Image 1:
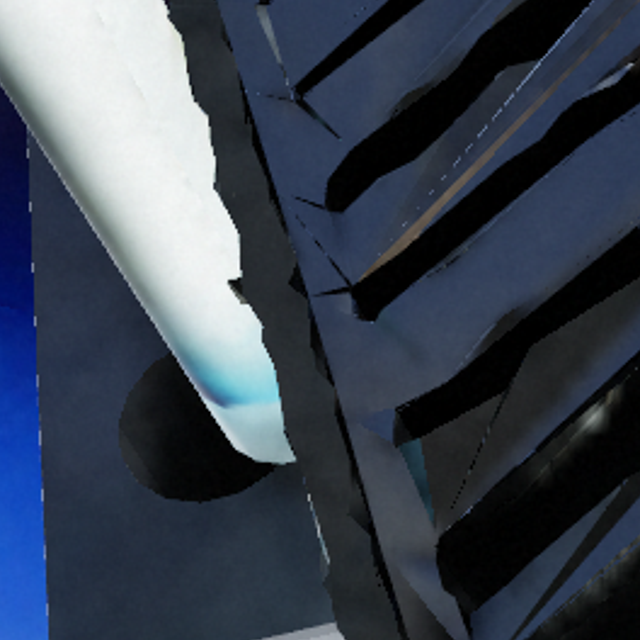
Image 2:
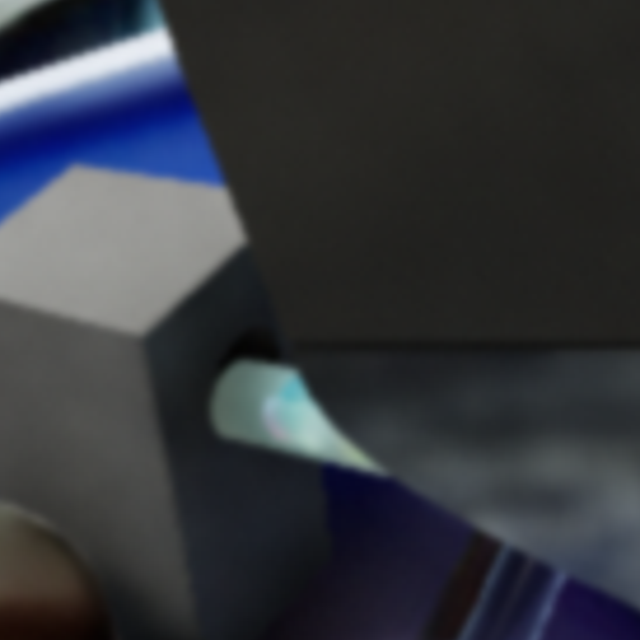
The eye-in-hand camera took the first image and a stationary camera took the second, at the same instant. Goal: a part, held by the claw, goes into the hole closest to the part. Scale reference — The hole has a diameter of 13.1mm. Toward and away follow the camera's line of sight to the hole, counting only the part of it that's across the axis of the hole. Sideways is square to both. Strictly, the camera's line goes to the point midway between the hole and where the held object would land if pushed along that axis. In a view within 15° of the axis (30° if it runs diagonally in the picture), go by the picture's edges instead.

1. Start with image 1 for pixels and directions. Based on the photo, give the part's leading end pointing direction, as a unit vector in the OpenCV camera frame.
[0.35, 0.57, 0.74]

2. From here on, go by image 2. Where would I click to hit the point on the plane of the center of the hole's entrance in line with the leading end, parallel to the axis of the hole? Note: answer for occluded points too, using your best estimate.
(215, 393)

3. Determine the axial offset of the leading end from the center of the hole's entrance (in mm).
3

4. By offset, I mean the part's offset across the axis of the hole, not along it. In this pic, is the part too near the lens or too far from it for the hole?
Too near

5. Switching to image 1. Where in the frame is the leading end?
(284, 401)

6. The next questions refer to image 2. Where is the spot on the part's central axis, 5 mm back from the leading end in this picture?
(276, 407)

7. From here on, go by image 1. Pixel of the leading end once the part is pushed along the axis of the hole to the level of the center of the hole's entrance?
(296, 422)

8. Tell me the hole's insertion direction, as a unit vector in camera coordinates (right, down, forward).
[0.36, 0.63, 0.69]

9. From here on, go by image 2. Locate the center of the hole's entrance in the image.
(246, 380)

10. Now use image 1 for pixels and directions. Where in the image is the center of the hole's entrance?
(209, 415)

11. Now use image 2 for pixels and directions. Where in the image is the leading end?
(236, 399)

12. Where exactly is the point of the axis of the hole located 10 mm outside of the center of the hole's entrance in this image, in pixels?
(327, 402)

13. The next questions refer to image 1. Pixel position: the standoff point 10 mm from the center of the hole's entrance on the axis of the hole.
(161, 332)

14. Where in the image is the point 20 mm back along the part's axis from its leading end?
(191, 236)

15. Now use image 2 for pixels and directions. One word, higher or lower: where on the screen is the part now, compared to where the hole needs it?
lower

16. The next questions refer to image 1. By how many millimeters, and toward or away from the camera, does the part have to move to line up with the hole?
4 mm away from the camera.

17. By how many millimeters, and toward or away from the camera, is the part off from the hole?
4 mm toward the camera.
